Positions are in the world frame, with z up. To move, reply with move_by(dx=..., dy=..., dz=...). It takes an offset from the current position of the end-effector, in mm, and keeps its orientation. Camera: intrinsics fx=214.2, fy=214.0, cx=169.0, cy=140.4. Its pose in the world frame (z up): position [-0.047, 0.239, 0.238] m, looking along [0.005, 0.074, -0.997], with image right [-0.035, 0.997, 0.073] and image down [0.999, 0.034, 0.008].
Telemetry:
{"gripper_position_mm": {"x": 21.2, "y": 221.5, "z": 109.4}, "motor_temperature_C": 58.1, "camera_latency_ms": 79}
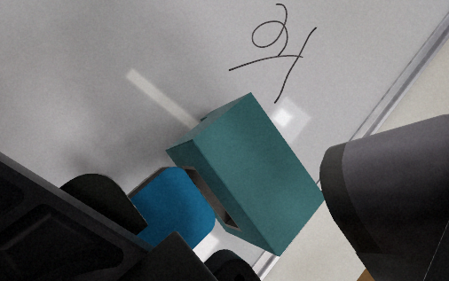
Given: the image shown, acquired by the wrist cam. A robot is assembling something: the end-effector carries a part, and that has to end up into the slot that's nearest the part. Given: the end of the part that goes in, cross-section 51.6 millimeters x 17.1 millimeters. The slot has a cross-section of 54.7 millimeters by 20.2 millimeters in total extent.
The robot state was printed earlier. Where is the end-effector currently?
{"x": 21.2, "y": 221.5, "z": 109.4}
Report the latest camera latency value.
79 ms
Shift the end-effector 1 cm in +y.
move_by(dx=0.0, dy=10.0, dz=0.0)
